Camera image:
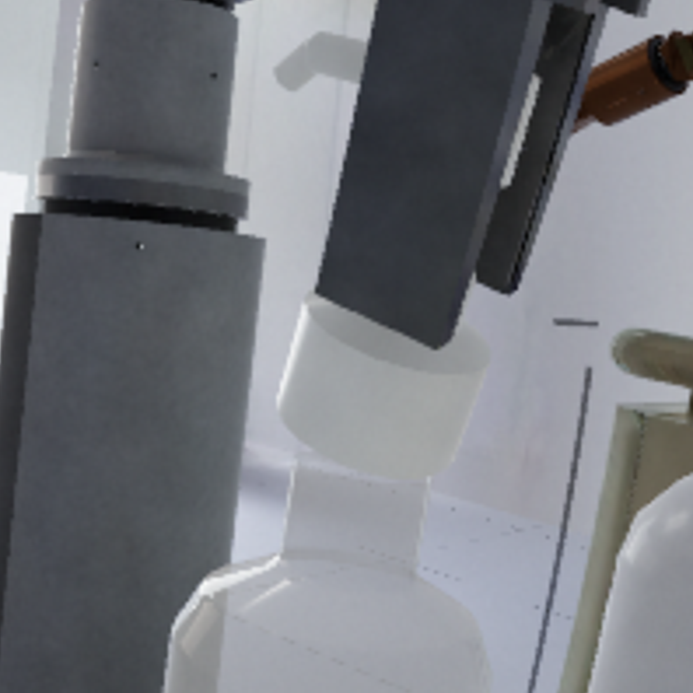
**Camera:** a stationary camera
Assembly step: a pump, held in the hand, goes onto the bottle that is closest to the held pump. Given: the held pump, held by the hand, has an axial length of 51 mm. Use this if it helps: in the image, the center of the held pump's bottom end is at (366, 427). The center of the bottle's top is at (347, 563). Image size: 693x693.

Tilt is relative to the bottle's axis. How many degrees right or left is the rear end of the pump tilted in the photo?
7.3° right.
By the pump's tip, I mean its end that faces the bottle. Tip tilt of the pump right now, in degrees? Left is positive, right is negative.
+7.3°
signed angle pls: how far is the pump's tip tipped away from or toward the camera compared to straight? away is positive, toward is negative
+18.9°
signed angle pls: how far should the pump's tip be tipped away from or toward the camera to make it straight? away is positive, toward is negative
-18.9°
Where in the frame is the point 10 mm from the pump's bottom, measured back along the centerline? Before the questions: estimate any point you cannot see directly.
(385, 361)
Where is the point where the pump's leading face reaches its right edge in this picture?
(455, 452)
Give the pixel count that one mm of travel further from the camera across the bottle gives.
1.9
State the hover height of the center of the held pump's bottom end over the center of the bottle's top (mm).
18.6
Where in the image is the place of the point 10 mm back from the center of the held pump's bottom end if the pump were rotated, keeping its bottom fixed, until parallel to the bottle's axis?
(376, 353)
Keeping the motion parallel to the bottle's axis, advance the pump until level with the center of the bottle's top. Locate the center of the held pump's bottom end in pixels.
(346, 561)
